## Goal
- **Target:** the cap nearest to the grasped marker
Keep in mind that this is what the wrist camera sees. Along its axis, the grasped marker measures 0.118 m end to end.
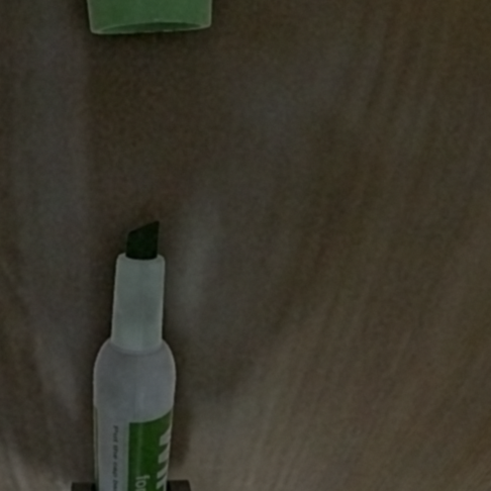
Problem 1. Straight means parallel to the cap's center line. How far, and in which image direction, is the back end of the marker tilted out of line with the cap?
8° to the left
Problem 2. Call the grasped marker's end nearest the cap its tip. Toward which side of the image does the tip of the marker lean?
Right
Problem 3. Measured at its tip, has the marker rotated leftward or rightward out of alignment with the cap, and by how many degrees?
Rightward, 8°
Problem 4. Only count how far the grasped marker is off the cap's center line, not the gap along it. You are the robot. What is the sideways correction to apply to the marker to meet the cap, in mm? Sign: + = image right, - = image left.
+1.7 mm
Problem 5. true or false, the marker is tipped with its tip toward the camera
false
